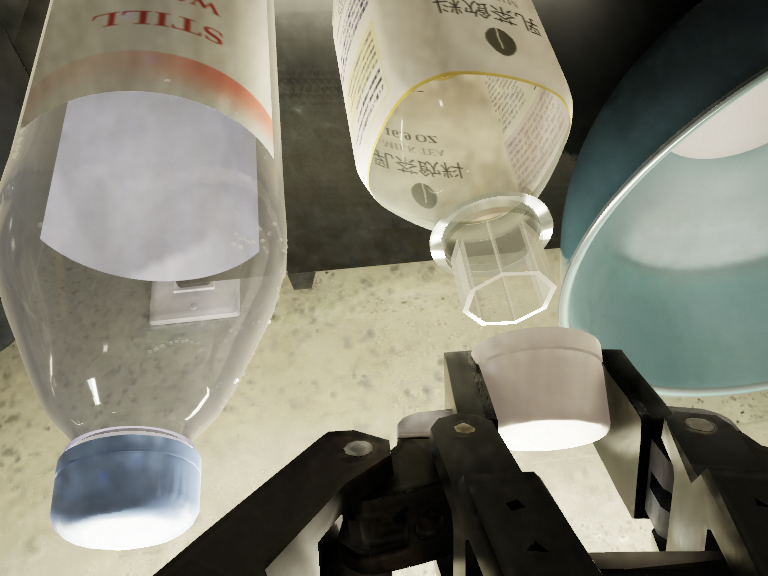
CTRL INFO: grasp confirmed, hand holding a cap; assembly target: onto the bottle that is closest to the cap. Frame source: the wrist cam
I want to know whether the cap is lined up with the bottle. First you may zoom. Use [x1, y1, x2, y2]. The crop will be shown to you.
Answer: [340, 230, 620, 510]
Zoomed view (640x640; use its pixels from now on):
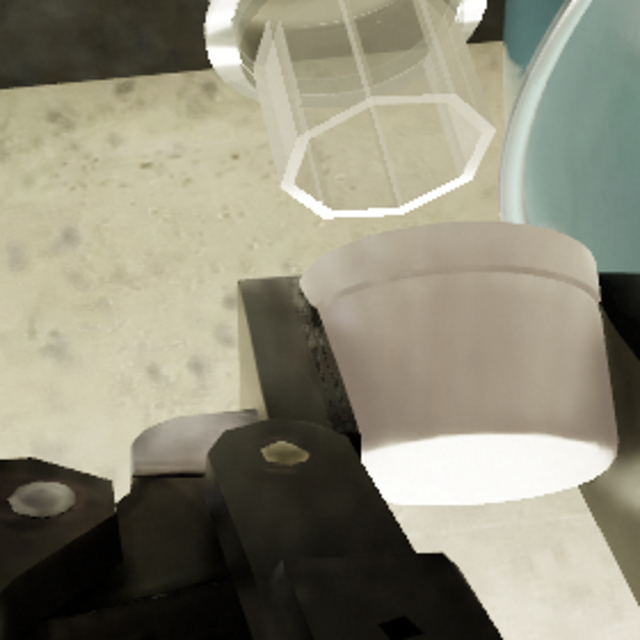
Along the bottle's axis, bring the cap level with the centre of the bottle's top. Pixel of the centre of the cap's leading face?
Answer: [402, 134]
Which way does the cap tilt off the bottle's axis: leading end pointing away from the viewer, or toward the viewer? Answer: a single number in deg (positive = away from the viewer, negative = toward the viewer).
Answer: -7
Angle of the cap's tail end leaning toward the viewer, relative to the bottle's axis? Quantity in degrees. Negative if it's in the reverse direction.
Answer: -7
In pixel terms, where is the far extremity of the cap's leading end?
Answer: [460, 324]
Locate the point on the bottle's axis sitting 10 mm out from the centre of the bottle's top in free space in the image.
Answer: [409, 235]
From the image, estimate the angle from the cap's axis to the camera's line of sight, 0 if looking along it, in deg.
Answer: 69°
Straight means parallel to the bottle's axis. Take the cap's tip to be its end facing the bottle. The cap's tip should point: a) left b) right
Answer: a
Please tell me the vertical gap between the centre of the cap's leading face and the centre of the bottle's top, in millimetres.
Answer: 17.9 mm
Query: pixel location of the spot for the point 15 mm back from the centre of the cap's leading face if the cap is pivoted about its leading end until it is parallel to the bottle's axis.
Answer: [484, 412]
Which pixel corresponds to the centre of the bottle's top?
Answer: [386, 159]
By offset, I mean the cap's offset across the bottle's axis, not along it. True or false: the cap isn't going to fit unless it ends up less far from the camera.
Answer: False
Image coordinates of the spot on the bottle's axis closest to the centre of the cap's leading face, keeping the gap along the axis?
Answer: [427, 300]
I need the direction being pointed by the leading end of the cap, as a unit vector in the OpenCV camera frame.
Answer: [-0.01, -0.89, 0.45]
